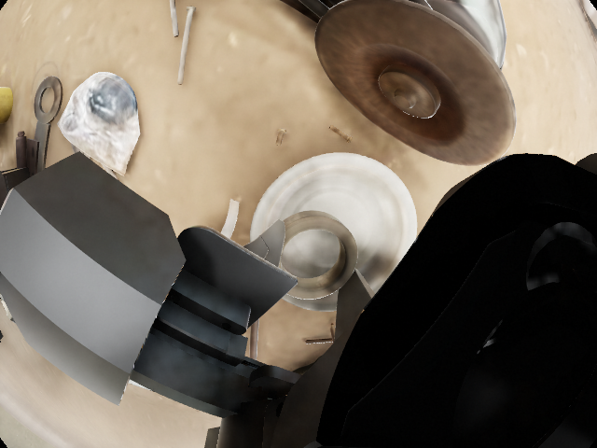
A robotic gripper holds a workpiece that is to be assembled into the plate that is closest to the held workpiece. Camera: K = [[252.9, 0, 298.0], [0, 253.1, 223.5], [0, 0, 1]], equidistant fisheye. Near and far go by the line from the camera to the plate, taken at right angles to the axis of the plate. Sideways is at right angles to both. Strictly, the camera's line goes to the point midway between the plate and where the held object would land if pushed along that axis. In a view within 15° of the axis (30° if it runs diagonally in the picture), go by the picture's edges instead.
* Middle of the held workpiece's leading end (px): (309, 251)
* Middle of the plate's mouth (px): (339, 243)
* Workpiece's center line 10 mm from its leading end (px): (313, 258)
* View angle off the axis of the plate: 28°
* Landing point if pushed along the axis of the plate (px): (309, 249)
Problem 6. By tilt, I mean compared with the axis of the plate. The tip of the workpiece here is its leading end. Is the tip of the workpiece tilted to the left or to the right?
The tip is tilted to the left.
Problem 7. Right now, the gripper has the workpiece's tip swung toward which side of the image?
Left
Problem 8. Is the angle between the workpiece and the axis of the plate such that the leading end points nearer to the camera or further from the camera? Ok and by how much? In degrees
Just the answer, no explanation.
Further, 1°
